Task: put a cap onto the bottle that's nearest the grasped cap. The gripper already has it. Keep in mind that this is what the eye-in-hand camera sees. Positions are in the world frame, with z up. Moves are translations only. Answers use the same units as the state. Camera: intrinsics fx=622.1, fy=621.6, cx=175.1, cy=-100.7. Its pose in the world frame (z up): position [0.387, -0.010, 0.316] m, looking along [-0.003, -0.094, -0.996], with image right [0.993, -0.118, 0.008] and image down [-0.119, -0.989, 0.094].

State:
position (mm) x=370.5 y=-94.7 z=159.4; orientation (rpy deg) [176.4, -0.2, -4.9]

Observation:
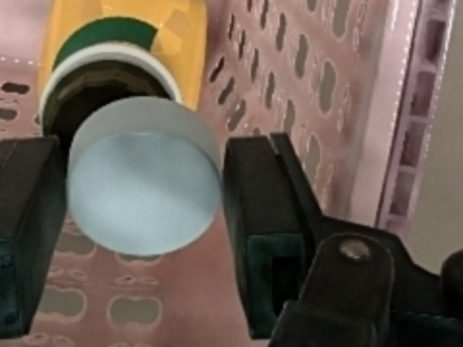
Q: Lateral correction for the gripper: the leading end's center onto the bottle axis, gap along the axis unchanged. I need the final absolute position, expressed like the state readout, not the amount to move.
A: x=360.3 y=-90.8 z=159.4
